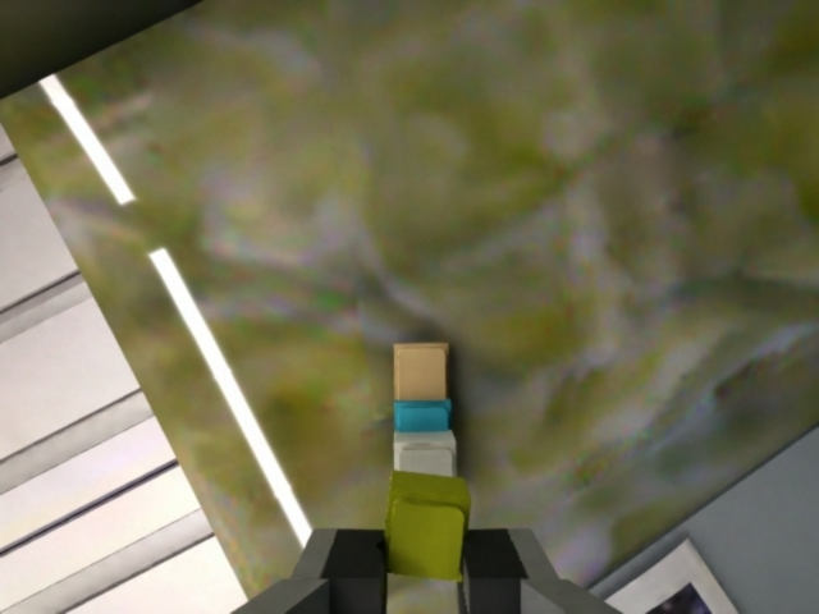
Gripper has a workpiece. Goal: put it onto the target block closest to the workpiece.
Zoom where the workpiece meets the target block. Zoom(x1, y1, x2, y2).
zoom(280, 350, 510, 580)
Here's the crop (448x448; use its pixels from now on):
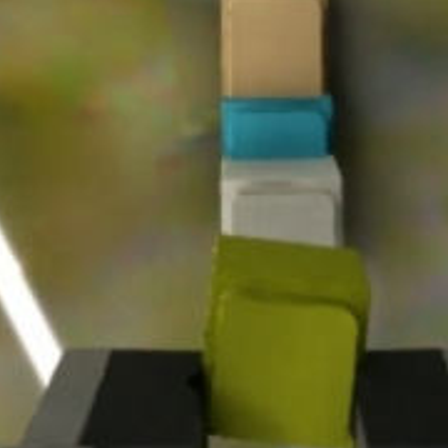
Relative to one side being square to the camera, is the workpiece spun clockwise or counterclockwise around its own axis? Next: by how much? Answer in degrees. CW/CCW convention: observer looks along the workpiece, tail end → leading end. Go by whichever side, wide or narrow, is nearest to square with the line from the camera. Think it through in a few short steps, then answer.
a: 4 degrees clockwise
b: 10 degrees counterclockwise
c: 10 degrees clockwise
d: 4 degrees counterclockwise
Across its leading end, its midline runs from [208, 304] to [350, 321]
Square to the camera, that would run from [208, 316] to [351, 308]
So it's rolled about 10° clockwise
Final answer: c
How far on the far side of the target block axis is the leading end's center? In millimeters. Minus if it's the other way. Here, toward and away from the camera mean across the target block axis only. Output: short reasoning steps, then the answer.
Leading end at [279, 312], target block at [284, 277]
Gap along the axis ≈ 13.0 mm
Pushed straight on, it lands at [275, 259]
Its miss has a component of 18.6 px towards the camera
Scale that way ≈ 7.91 px/mm
Offset = 18.6 / 7.91 = 2.4 mm
Final answer: -2.4
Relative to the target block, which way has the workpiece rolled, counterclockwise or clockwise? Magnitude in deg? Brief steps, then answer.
Across its leading end, its midline runs from [208, 304] to [350, 321]
Matched to the target block, that would run from [208, 313] to [351, 311]
So it's rolled about 8° clockwise
Final answer: 8 degrees clockwise
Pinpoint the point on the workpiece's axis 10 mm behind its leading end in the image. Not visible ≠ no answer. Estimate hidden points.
[283, 365]
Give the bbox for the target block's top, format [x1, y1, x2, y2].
[228, 190, 339, 364]
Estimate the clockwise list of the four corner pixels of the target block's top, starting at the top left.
[228, 193], [336, 190], [339, 362], [231, 364]
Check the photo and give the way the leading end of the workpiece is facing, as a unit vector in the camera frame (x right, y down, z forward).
[0.01, 0.01, 1.00]
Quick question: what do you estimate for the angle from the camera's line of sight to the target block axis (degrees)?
25
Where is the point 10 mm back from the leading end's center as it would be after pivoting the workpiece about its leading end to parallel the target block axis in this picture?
[284, 366]
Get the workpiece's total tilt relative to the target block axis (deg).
1
